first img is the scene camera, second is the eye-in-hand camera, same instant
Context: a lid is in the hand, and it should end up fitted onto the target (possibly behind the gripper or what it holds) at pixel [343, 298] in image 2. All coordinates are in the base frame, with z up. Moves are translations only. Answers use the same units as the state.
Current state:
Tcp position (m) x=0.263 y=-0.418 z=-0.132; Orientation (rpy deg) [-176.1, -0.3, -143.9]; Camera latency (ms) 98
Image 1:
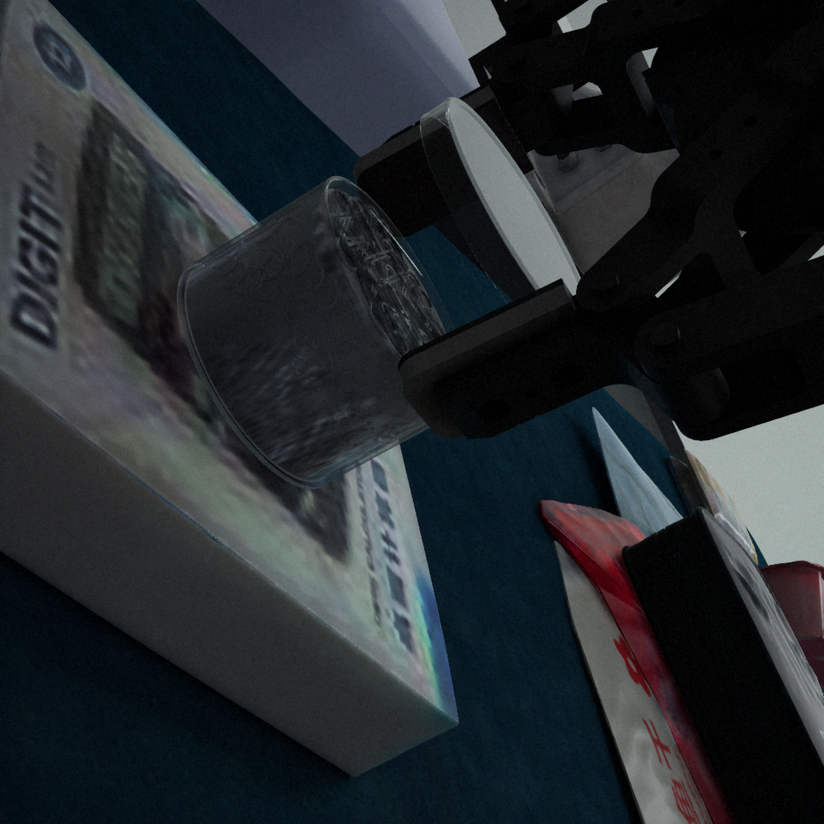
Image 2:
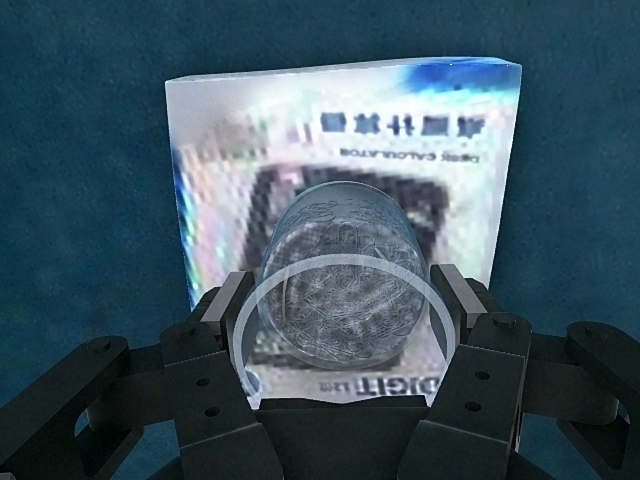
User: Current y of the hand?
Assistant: -0.418

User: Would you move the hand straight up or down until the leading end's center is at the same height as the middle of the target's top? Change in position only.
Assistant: x=0.000 y=0.000 z=-0.024
